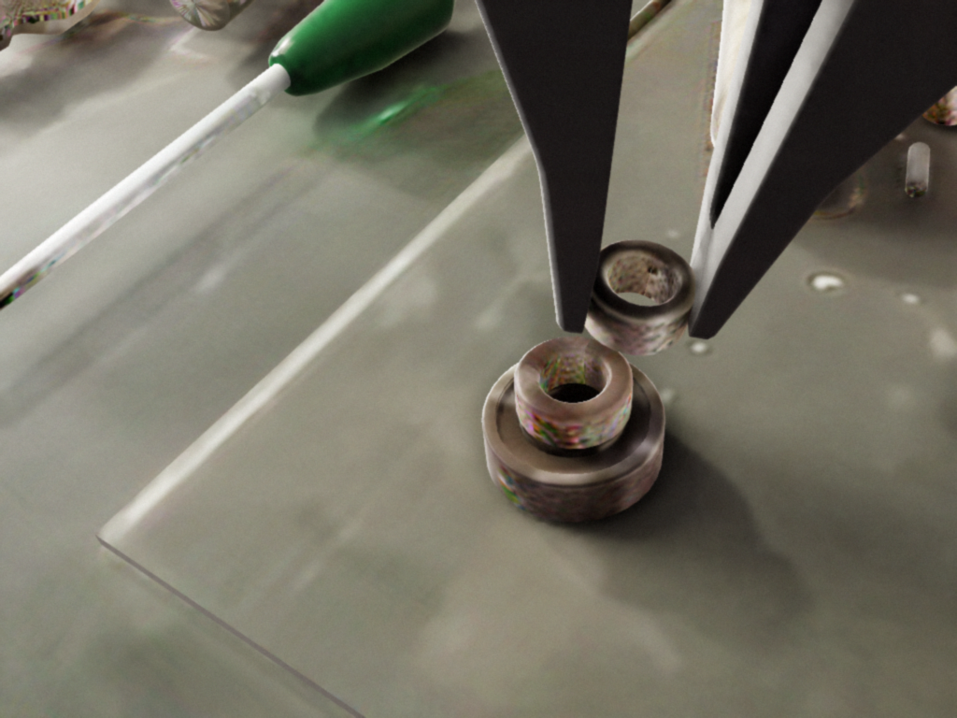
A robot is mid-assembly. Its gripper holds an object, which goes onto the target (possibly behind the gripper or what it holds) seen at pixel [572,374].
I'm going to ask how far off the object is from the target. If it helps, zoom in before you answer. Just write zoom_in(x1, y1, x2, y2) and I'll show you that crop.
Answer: zoom_in(360, 130, 780, 550)
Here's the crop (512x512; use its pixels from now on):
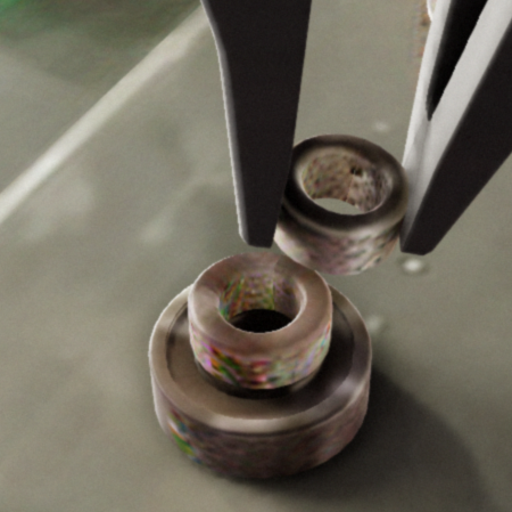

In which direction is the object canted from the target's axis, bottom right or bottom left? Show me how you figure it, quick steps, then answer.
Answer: Bottom at (331, 228)
10 mm back along its center line: (346, 171)
If it were straight, that would be at (334, 165)
The difference has a component of 12.1 px right
At about 8.71 px/mm, that's 12.1 / 8.71 = 1.4 mm
Its back end leans asin(1.4 / 10) = 8° that way, so its bottom points left
So: left

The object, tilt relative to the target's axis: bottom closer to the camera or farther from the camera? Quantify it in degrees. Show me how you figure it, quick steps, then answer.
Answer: Bottom at (331, 228)
10 mm back along its center line: (346, 171)
If it were straight, that would be at (334, 165)
The difference has a component of 5.2 px closer to the camera
At about 5.64 px/mm, that's 5.2 / 5.64 = 0.9 mm
Its back end leans asin(0.9 / 10) = 5° that way, so its bottom points farther from the camera
So: 5° farther

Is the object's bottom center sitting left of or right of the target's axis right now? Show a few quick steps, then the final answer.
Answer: Bottom at (331, 228), target at (259, 298)
Gap along the axis ≈ 12.7 mm
Pushed straight on, it lands at (329, 299)
Its miss has a component of 69.8 px right
Scale that way ≈ 7.71 px/mm
Offset = 69.8 / 7.71 = 9.1 mm
So: right

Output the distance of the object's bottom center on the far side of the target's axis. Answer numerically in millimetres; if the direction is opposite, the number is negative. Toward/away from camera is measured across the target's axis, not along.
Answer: -0.1

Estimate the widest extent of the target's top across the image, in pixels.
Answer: 145

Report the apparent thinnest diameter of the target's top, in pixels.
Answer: 105

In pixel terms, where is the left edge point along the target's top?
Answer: (186, 297)

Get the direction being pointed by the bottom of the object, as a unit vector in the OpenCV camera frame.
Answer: [-0.05, 0.62, 0.78]

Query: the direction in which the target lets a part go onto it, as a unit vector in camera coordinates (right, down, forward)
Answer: [0.08, 0.70, 0.71]

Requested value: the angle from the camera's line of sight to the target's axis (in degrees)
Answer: 43

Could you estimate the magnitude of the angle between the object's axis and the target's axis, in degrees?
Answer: 10
